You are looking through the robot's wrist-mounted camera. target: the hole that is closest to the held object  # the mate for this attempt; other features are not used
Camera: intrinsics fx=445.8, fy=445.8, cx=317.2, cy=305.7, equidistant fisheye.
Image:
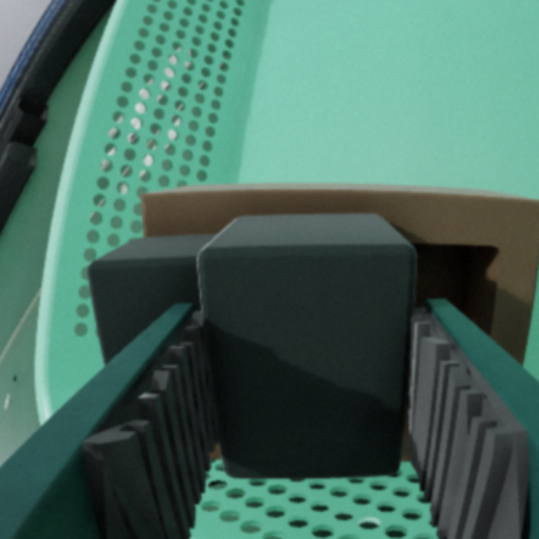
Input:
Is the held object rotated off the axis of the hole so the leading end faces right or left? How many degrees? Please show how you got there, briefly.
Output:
Leading end at (255, 306)
30 mm back along its center line: (237, 360)
If it were straight, that would be at (233, 356)
The difference has a component of 3.5 px right
At about 5.24 px/mm, that's 3.5 / 5.24 = 0.7 mm
Its rear end leans asin(0.7 / 30) = 1° that way, so its leading end points left
=> left, 1°
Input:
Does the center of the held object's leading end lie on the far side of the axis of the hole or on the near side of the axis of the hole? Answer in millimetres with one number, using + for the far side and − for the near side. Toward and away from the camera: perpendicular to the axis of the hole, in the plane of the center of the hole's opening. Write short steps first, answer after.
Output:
Leading end at (255, 306), hole at (373, 334)
Gap along the axis ≈ 1.3 mm
Pushed straight in, it lands at (256, 305)
Its miss has a component of 25.9 px to the near side
Scale that way ≈ 3.72 px/mm
Offset = 25.9 / 3.72 = 7.0 mm
=> -7.0
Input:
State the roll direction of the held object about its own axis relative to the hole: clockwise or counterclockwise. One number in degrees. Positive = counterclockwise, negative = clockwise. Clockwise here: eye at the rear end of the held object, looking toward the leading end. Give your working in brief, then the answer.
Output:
Across its leading end, its midline runs from (139, 308) to (379, 304)
Matched to the hole, that would run from (139, 306) to (379, 307)
So it's rolled about 1° counterclockwise
=> 1
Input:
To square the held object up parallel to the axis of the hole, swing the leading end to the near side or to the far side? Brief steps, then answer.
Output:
Leading end at (255, 306)
30 mm back along its center line: (237, 360)
If it were straight, that would be at (233, 356)
The difference has a component of 4.0 px to the far side
At about 4.85 px/mm, that's 4.0 / 4.85 = 0.8 mm
Its rear end leans asin(0.8 / 30) = 2° that way, so its leading end points to the near side
=> far side
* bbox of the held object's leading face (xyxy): [133, 212, 381, 387]
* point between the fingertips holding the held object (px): (311, 366)
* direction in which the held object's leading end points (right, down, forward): [-0.01, -0.33, 0.94]
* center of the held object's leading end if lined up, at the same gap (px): (374, 336)
